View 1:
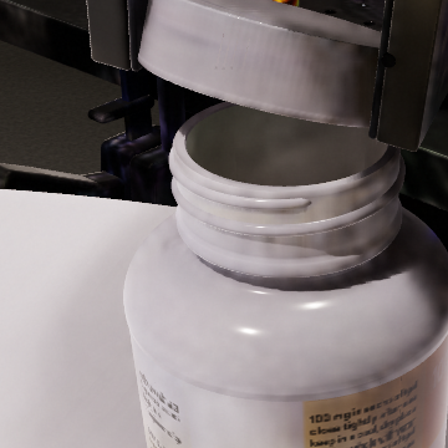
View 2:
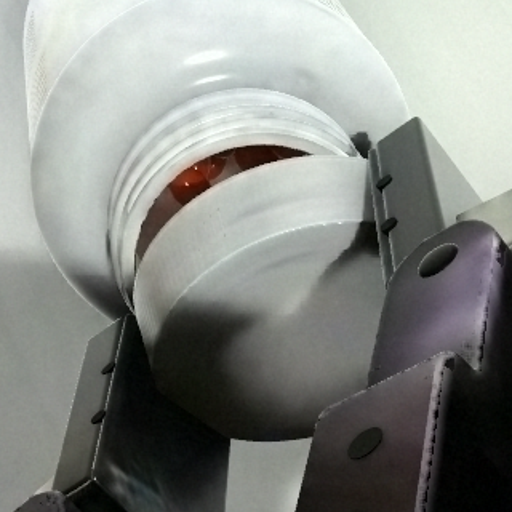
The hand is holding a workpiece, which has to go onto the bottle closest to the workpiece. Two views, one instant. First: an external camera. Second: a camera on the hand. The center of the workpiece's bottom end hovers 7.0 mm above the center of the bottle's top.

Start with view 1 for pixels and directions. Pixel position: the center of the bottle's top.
(287, 138)
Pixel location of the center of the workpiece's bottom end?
(270, 89)
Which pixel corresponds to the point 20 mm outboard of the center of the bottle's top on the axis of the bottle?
(283, 9)
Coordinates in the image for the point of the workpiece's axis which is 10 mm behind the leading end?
(283, 22)
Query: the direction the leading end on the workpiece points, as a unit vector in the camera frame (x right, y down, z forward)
[-0.24, 0.90, 0.36]
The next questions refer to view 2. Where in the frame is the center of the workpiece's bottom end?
(290, 275)
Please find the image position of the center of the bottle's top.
(255, 258)
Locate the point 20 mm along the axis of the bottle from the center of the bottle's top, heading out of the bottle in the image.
(282, 332)
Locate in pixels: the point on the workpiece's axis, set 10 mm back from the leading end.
(310, 333)
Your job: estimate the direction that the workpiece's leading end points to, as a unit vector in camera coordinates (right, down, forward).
[-0.23, -0.72, 0.65]
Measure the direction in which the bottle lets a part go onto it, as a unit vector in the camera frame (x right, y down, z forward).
[-0.16, -0.47, 0.87]
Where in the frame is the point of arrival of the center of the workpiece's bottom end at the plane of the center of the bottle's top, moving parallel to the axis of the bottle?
(281, 251)
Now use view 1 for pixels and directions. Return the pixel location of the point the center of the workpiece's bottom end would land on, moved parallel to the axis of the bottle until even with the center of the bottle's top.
(272, 131)
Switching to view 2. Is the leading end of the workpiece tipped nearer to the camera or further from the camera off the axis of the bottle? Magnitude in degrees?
Nearer, 20°
